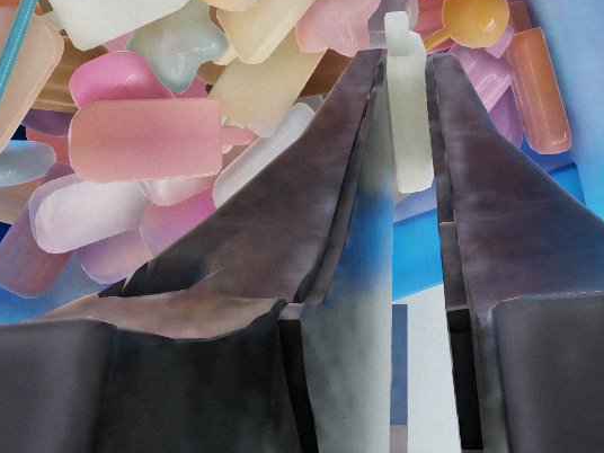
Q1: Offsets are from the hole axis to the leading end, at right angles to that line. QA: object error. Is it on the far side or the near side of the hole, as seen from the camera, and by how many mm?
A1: Near side, 8 mm

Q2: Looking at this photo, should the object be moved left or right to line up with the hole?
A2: It should be moved left.

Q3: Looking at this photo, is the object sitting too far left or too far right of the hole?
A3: It's sitting too far right.

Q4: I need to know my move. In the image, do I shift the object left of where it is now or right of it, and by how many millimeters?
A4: Left of it, 8 mm

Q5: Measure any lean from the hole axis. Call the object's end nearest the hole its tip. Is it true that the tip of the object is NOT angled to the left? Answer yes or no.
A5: yes

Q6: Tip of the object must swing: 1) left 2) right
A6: 1

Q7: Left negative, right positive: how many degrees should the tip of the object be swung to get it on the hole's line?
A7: -5°
